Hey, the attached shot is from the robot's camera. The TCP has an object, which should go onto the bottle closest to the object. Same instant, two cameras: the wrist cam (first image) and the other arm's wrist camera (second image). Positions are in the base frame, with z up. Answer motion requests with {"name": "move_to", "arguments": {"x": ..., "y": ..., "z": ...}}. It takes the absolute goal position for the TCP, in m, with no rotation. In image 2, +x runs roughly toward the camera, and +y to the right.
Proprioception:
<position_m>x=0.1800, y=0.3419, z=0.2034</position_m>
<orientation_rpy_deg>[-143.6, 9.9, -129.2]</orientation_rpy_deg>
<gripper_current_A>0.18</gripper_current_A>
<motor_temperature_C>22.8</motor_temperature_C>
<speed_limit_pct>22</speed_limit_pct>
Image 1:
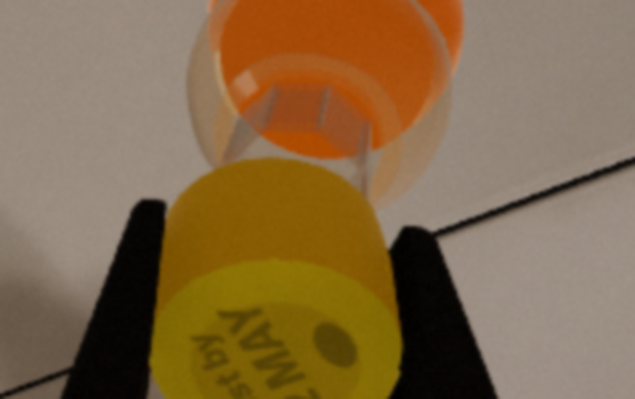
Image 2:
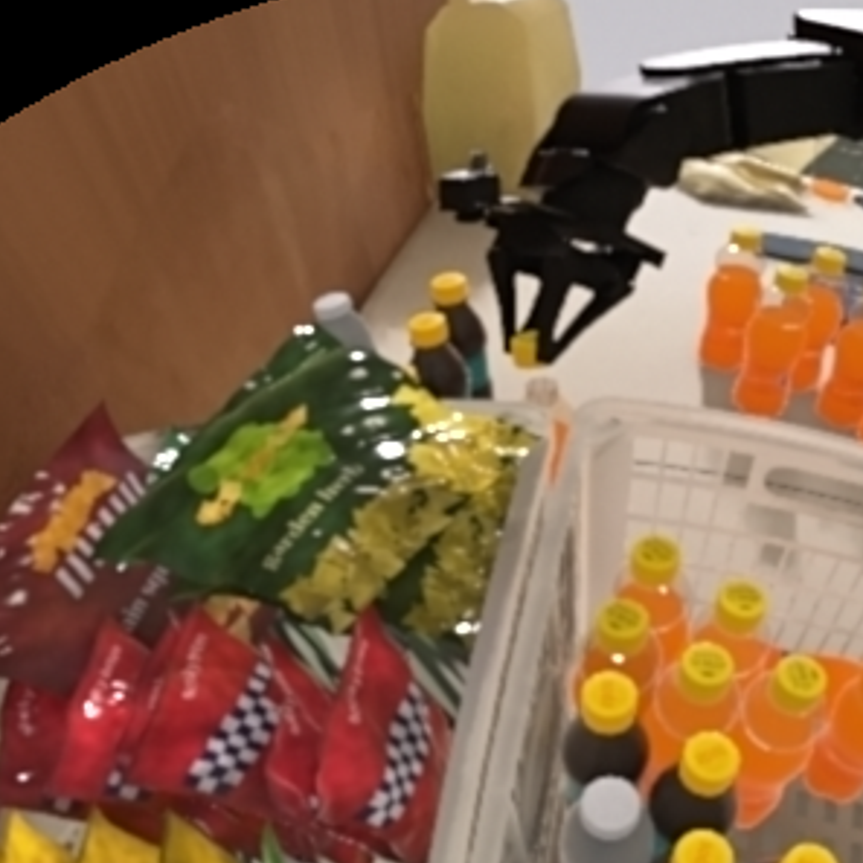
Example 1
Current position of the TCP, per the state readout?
x=0.1800, y=0.3419, z=0.2034
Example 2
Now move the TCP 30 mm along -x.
{"name": "move_to", "arguments": {"x": 0.1500, "y": 0.3419, "z": 0.2034}}
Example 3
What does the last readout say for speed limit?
22%
